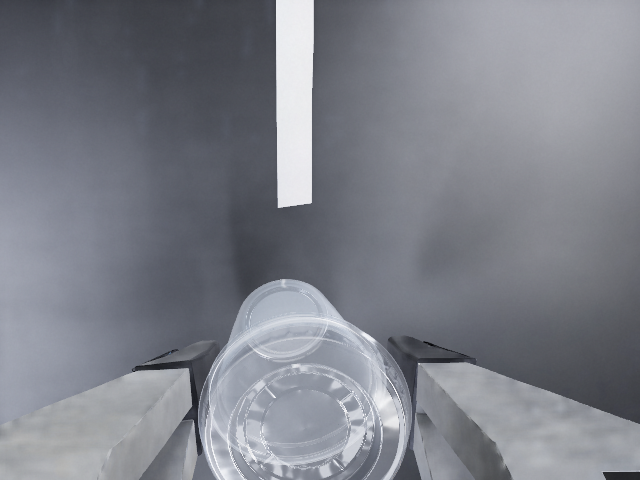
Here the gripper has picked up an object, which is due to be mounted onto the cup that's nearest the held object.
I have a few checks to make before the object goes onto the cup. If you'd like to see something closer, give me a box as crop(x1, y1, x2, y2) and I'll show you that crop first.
crop(140, 170, 450, 480)
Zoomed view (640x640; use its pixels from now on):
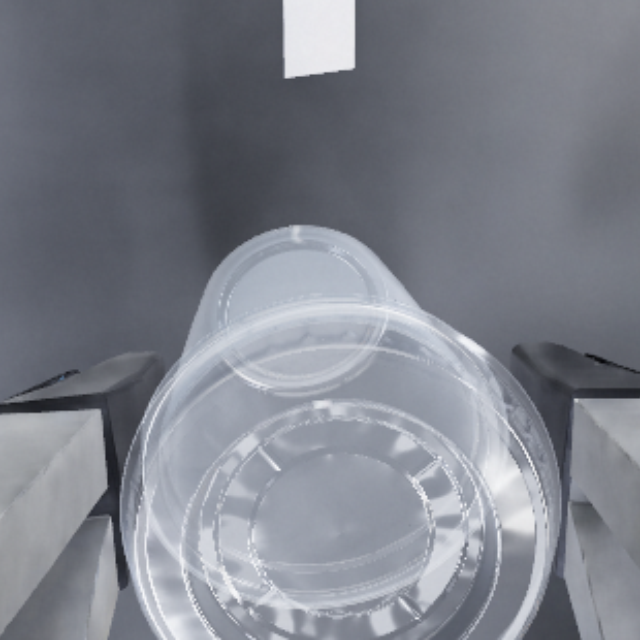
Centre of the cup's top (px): (326, 464)
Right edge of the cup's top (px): (512, 427)
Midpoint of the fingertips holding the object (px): (337, 368)
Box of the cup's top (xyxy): [133, 298, 511, 614]
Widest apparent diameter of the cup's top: 380 px
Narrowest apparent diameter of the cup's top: 310 px
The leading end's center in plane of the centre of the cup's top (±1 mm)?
No
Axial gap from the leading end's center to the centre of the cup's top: 12 mm
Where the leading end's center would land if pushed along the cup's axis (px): (329, 446)
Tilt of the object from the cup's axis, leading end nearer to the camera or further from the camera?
Further
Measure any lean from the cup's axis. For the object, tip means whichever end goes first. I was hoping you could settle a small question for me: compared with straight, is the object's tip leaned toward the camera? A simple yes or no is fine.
No
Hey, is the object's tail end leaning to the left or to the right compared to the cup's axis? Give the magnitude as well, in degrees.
Left, 4.8°
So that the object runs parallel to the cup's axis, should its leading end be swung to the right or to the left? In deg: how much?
Left, 4.8°
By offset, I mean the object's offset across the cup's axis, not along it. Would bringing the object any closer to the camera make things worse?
Yes
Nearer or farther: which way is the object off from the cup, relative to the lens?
Nearer
